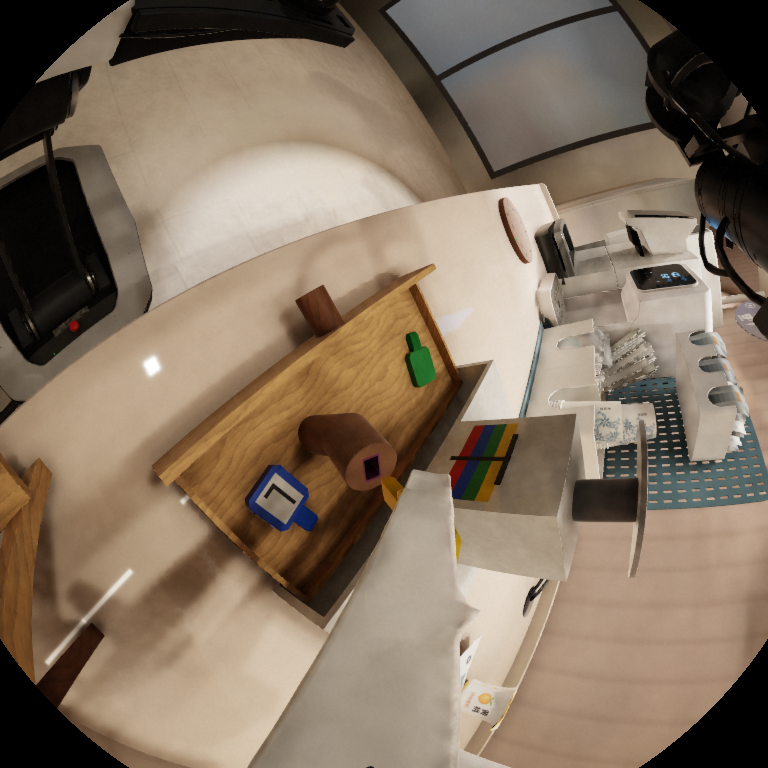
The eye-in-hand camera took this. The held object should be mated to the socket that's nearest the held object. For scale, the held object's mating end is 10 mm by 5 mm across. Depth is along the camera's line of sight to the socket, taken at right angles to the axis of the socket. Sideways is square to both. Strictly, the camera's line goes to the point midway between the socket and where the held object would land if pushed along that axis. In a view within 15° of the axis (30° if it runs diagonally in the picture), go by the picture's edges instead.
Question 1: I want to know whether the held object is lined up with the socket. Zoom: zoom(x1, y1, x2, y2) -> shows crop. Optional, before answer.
zoom(330, 420, 430, 520)
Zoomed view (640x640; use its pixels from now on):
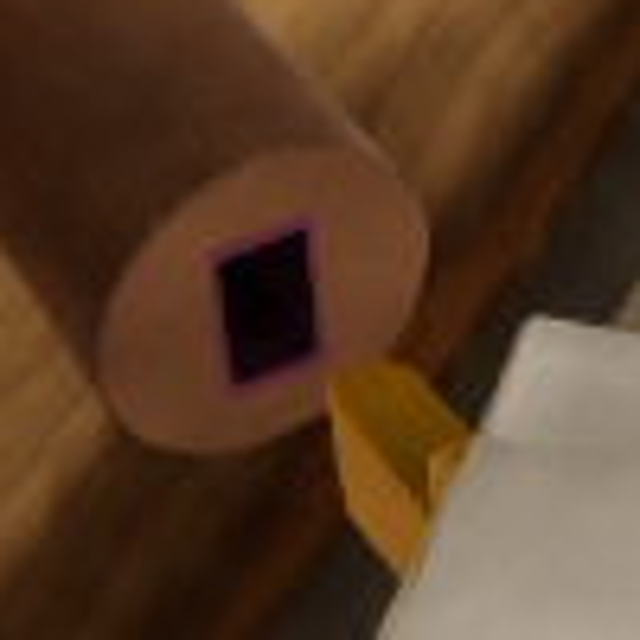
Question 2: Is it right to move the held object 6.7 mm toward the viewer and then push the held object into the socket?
Not yet. That move goes the wrong way. Roll the held object 2° clockwise, as seen from its tail end. Shift the held object 6.7 mm away from the viewer. Then slide it straight in.
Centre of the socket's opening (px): (269, 309)
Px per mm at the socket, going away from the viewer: 10.2
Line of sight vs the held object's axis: 52°
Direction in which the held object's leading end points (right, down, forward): [-0.50, -0.39, 0.78]
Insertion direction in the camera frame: [-0.50, -0.40, 0.77]
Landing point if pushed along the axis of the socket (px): (224, 253)
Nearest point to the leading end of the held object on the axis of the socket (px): (397, 465)
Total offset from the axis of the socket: 6.7 mm
